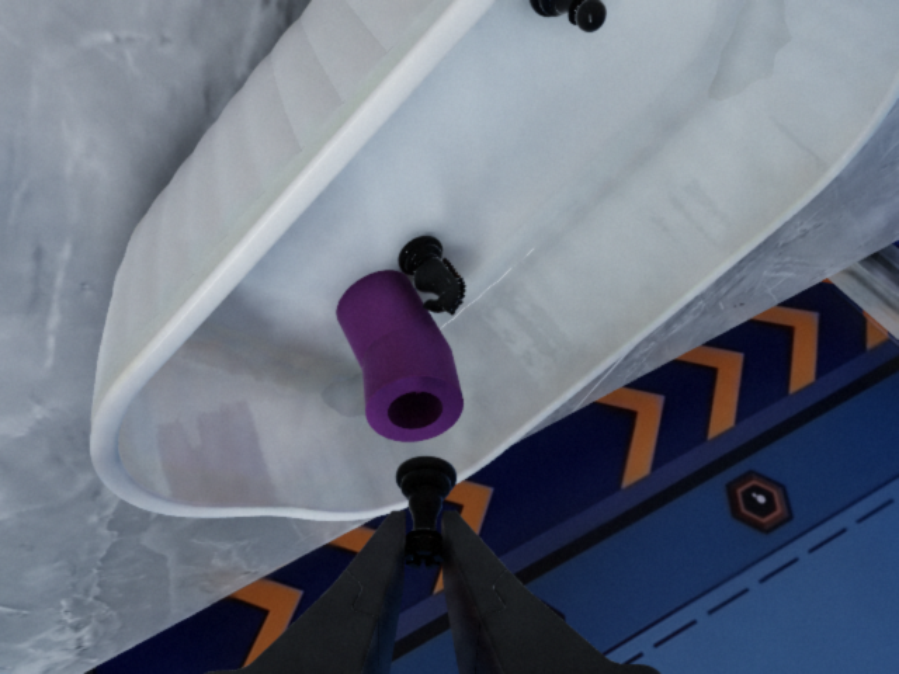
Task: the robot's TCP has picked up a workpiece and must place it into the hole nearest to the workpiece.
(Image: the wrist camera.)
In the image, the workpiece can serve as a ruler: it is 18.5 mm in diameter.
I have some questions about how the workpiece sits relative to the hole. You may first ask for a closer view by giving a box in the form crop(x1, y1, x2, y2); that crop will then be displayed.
crop(230, 280, 580, 630)
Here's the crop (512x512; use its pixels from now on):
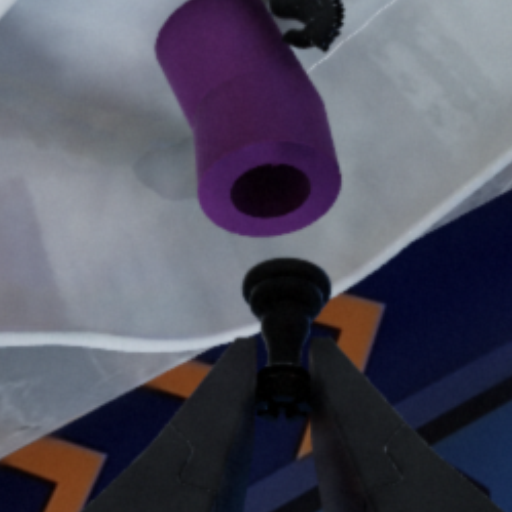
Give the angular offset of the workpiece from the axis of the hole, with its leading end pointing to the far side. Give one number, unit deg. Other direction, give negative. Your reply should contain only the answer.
-1
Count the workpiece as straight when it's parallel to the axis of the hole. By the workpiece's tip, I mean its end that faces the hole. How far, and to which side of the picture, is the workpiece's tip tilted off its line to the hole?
9° to the right
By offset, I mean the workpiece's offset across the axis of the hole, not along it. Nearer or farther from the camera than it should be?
nearer
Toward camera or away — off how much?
7.1 mm toward the camera.
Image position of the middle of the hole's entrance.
(270, 191)
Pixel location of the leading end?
(287, 281)
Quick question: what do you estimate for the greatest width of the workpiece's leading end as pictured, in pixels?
89 px
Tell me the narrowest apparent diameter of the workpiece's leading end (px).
51 px
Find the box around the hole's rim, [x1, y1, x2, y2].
[230, 163, 310, 218]
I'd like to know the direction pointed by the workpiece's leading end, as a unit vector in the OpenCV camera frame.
[0.00, -0.68, 0.73]
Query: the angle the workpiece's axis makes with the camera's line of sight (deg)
55 degrees
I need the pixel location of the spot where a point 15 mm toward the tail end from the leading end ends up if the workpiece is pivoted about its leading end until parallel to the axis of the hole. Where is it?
(296, 344)
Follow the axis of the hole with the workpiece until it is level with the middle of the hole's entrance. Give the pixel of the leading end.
(269, 171)
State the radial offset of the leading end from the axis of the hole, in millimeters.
7.1 mm
